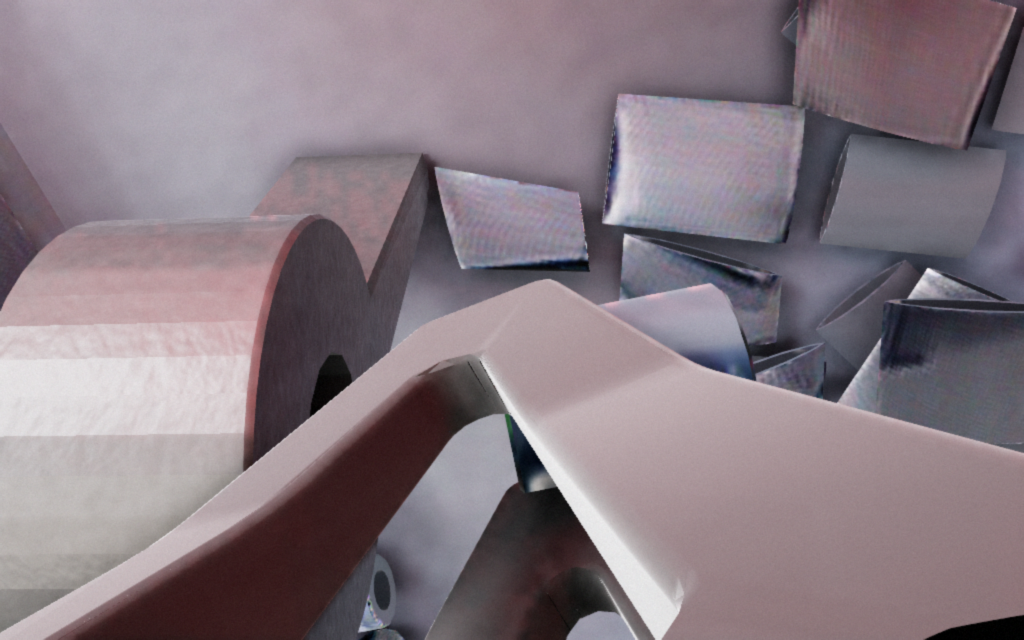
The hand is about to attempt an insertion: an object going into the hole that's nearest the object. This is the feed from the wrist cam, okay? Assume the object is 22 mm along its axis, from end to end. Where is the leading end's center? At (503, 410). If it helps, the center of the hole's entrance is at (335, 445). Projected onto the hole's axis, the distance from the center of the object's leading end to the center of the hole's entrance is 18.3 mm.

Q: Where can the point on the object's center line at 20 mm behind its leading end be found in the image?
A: (709, 368)

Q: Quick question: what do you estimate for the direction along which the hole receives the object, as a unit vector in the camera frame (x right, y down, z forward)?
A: [-1.00, 0.02, 0.07]

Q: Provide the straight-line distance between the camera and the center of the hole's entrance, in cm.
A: 9.4 cm

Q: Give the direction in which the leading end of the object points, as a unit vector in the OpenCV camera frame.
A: [-0.98, 0.20, -0.03]

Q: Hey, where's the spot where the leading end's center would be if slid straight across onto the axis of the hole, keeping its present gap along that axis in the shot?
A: (510, 443)

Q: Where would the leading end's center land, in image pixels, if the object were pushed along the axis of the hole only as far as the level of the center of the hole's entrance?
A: (313, 413)

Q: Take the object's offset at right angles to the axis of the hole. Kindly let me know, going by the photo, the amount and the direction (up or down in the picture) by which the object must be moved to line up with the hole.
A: Down, 3.2 mm

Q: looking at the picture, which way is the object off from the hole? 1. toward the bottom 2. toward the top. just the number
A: 2

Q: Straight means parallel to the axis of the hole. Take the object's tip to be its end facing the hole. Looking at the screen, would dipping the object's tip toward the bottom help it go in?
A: No

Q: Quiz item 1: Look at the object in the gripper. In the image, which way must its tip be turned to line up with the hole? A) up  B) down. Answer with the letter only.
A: A

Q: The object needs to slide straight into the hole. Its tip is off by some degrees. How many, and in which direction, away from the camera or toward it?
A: 4 degrees, toward the camera.

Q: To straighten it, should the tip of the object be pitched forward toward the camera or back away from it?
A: The tip should be pitched back away from the camera.

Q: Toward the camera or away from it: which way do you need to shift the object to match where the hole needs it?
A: Away
